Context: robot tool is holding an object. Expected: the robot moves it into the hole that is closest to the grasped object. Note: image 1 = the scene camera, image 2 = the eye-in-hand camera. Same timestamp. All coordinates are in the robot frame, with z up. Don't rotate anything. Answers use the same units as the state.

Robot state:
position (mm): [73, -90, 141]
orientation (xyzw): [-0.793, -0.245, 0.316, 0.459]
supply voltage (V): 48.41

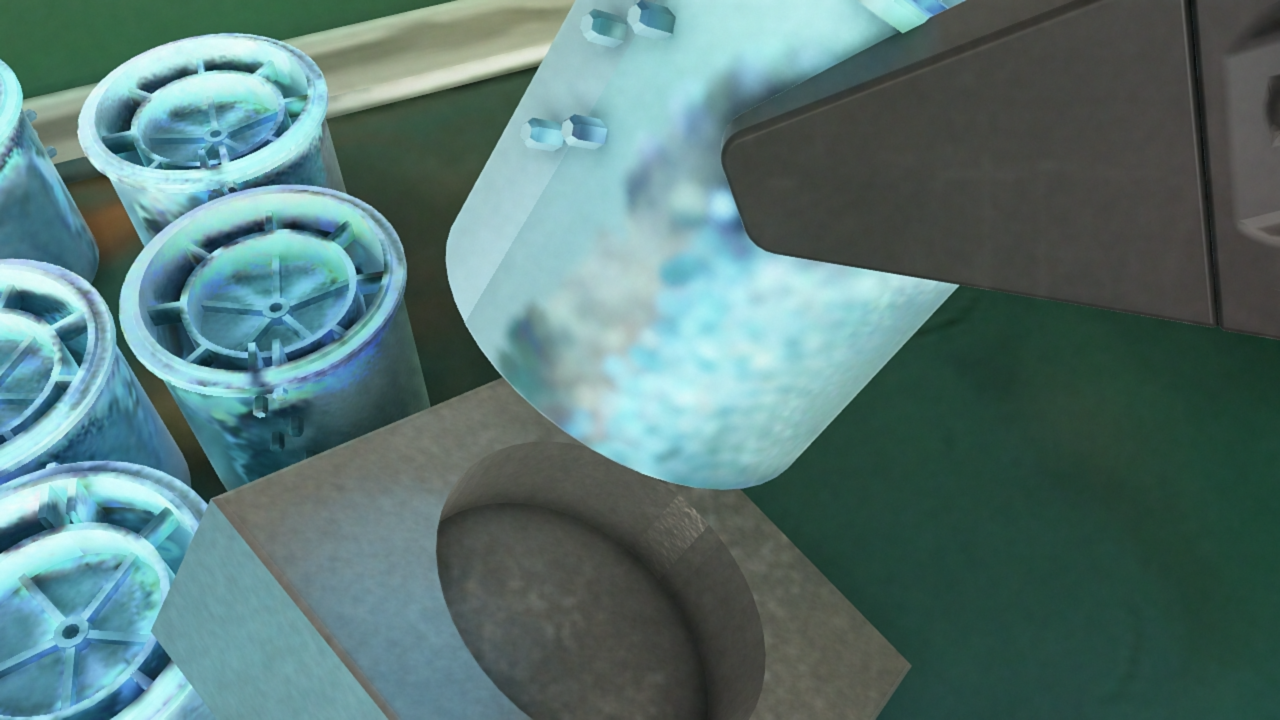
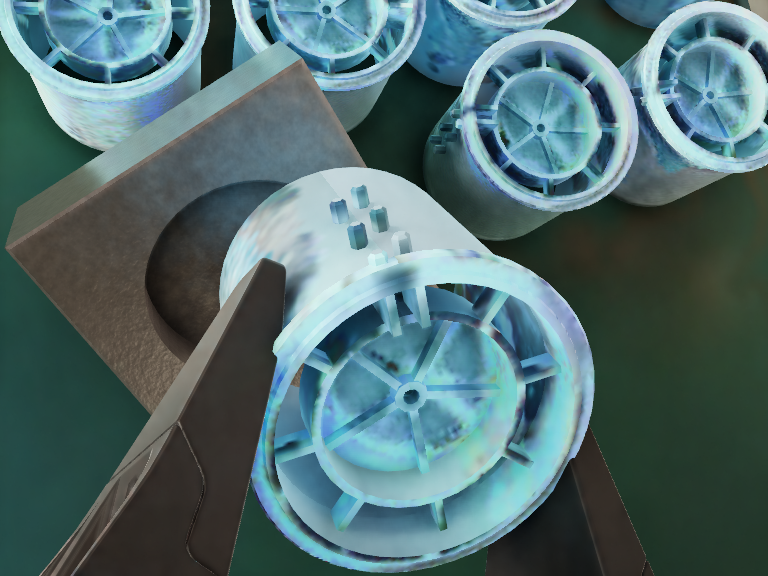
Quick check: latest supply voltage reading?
48.41 V
